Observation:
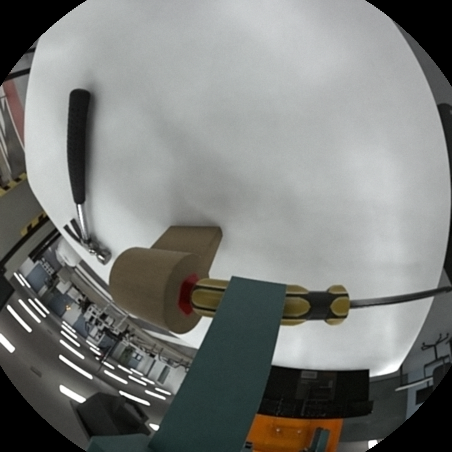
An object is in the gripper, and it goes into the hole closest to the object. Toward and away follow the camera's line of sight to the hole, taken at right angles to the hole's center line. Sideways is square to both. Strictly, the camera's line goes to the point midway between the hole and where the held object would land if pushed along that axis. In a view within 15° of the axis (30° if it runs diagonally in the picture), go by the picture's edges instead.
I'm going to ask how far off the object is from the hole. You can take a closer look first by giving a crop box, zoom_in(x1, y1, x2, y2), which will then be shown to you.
zoom_in(150, 170, 390, 410)
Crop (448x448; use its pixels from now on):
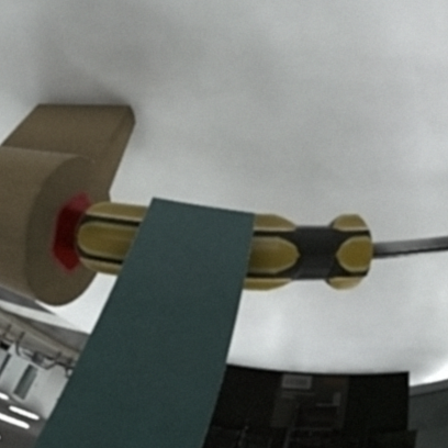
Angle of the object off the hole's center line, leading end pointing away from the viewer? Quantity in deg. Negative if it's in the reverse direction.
-8
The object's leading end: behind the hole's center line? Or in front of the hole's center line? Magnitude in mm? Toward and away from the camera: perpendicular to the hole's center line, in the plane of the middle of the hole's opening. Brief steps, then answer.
Leading end at [79, 233], hole at [76, 233]
Gap along the axis ≈ 5.6 mm
Pushed straight in, it lands at [63, 229]
Its miss has a component of 13.2 px toward the viewer
Scale that way ≈ 1.74 px/mm
Offset = 13.2 / 1.74 = 7.6 mm
So: in front, 7.6 mm
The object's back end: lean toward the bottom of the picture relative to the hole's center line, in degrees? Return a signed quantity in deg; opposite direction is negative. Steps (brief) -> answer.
Leading end at [79, 233]
50 mm back along its center line: [258, 252]
If it were straight, that would be at [259, 260]
The difference has a component of 8.7 px toward the top of the picture
At about 3.88 px/mm, that's 8.7 / 3.88 = 2.2 mm
Its back end leans asin(2.2 / 50) = 3° that way, so its leading end points toward the bottom of the picture
So: -3
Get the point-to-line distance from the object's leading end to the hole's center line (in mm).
7.6 mm
